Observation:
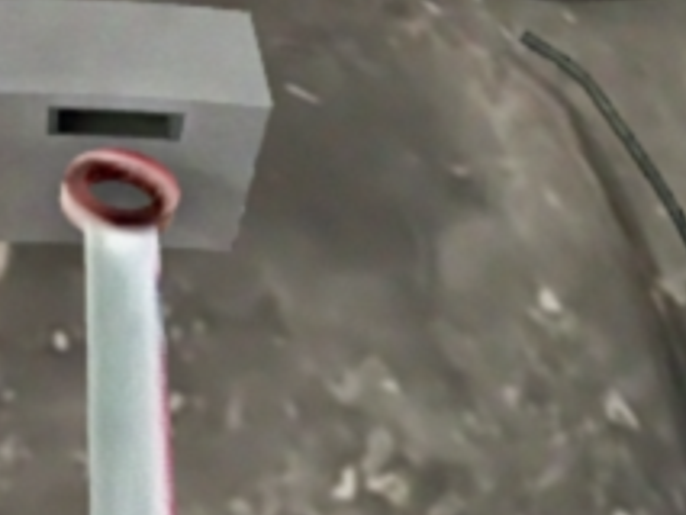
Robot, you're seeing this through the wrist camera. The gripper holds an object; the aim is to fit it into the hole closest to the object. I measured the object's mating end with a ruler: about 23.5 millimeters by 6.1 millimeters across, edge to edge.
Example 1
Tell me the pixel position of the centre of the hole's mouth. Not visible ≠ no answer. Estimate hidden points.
(115, 123)

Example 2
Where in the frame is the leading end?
(117, 159)

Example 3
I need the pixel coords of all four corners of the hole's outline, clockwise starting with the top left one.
(58, 109), (174, 115), (170, 138), (56, 133)

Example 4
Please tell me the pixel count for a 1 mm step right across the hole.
4.8

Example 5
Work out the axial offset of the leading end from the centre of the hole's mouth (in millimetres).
5.7 mm

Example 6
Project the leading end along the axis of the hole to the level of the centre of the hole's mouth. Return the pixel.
(116, 143)

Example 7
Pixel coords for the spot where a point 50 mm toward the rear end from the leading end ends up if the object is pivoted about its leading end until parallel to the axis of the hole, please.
(126, 331)

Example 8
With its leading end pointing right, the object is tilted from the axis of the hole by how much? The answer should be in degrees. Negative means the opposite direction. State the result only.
0

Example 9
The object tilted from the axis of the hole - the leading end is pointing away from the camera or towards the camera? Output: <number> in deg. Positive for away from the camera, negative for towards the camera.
0

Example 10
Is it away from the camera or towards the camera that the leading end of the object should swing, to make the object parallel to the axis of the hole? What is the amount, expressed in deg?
0°

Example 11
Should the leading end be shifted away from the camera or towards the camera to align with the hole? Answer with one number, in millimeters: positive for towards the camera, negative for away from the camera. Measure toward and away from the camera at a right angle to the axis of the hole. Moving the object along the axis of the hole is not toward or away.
5.8

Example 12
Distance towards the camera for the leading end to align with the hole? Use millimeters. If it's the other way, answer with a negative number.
5.8
